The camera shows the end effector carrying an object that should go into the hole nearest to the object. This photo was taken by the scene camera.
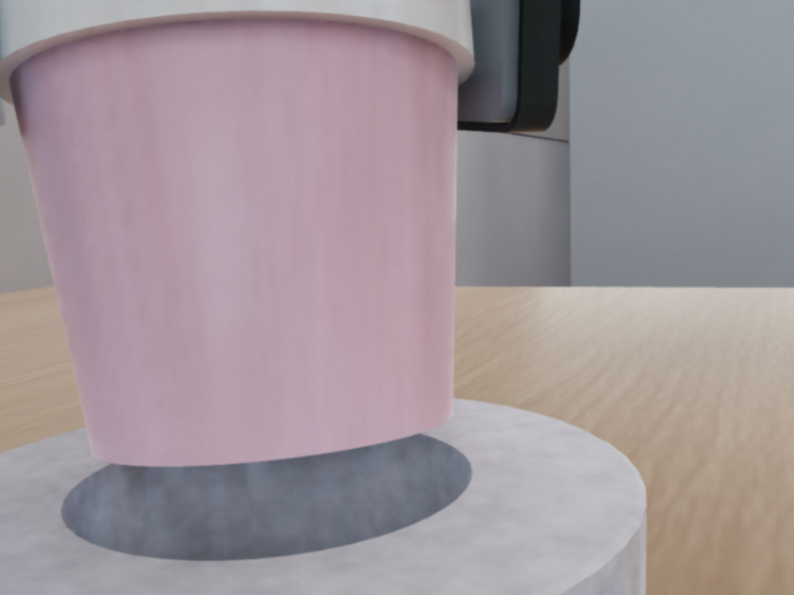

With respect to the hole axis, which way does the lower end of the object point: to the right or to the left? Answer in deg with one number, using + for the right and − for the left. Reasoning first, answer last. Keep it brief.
Lower end at x=278, y=428
50 mm back along its center line: x=237, y=19
If it were straight, that would be at x=245, y=5
The difference has a component of 8.8 px to the left
At about 8.67 px/mm, that's 8.8 / 8.67 = 1.0 mm
Its back end leans asin(1.0 / 50) = 1° that way, so its lower end points to the right
=> 1
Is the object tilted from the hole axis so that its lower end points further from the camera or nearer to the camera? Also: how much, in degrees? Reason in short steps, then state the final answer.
If it were straight, the object would be seen about 75° from end-on
It's seen about 82° from end-on
Its back end leans 82 - 75 = 7° further from the camera, so its lower end points nearer to the camera
=> 7° nearer
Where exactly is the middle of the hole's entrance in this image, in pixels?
x=274, y=476
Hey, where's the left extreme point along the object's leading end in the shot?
x=93, y=448
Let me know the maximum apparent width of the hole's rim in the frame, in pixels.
412
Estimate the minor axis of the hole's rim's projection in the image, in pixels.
131
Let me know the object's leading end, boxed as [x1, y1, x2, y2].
[91, 401, 454, 466]
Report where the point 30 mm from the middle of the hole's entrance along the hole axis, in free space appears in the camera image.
x=255, y=237
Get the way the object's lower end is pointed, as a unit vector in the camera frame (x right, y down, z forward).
[0.08, 0.99, 0.08]
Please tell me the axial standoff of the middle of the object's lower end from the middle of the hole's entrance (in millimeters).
6.2
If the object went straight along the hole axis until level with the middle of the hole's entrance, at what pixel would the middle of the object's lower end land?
x=281, y=475
